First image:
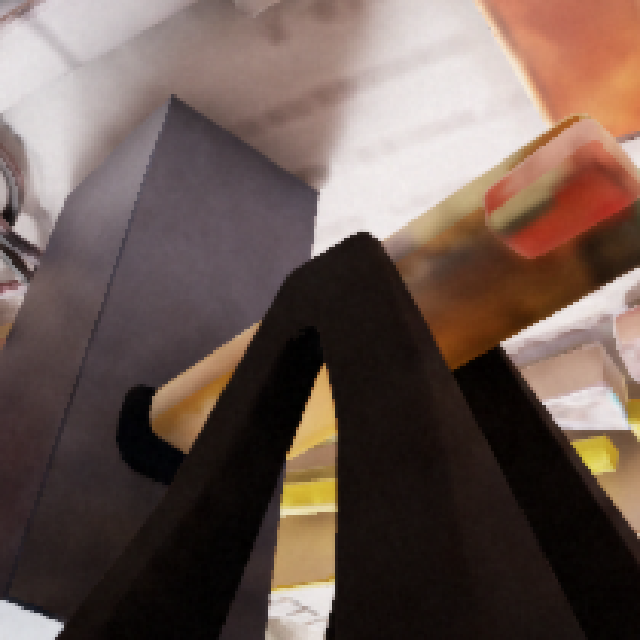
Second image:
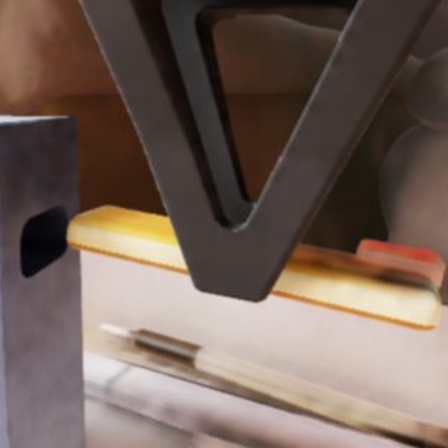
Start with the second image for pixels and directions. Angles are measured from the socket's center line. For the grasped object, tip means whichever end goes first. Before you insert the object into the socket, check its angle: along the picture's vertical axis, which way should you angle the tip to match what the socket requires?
Down
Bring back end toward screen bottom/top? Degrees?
Toward screen top, 7.4°
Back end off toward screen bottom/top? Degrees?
Toward screen bottom, 7.4°
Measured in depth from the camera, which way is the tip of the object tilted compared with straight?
Away from the camera
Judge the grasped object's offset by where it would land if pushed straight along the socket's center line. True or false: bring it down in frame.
True
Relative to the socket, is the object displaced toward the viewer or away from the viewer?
Away from the viewer
